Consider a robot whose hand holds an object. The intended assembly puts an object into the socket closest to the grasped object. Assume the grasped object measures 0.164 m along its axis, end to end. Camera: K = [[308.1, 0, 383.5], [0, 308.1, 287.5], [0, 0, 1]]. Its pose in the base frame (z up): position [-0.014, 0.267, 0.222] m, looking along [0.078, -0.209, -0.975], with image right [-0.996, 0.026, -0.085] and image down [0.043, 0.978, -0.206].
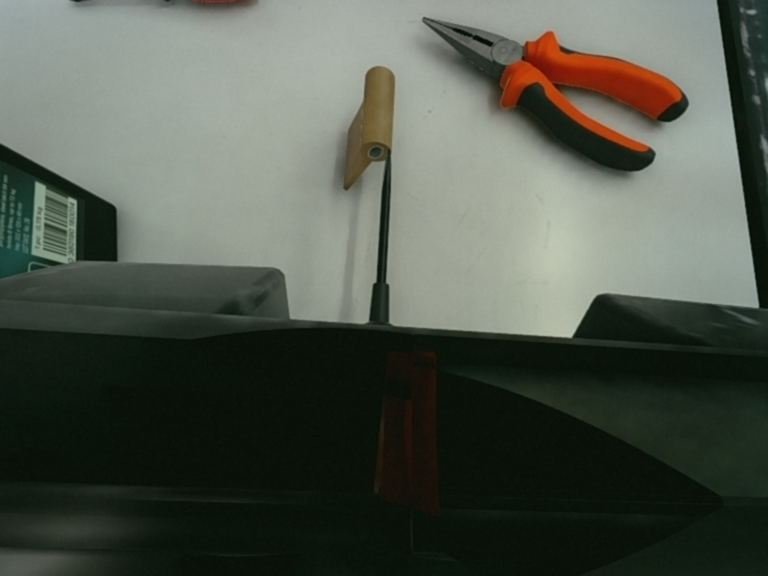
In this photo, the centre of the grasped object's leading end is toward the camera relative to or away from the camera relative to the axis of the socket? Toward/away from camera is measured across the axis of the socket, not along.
toward
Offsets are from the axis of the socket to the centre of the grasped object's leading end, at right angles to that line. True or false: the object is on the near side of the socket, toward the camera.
True
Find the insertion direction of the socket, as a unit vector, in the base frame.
[-0.08, -1.00, 0.00]
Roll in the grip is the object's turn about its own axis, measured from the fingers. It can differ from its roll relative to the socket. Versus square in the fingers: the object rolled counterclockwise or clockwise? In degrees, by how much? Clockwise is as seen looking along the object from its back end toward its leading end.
Unclear from this view: somewhere between 25 deg clockwise and 3 deg counterclockwise. I'd look again from closer, or from another side.
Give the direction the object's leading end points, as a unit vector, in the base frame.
[-0.08, -1.00, 0.00]
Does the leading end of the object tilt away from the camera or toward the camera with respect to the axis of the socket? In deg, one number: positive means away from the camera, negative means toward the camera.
0
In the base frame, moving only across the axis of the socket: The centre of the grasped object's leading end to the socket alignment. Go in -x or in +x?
+x
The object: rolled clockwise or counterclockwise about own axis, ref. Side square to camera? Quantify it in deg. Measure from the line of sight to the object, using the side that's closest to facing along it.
Can't tell exactly from this view: somewhere between 31 deg clockwise and 3 deg clockwise. A closer look or another angle would help.
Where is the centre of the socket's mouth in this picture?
(375, 152)
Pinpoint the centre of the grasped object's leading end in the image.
(388, 151)
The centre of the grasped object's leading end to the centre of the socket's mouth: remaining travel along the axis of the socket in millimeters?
2 mm
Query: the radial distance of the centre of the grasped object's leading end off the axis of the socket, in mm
7 mm
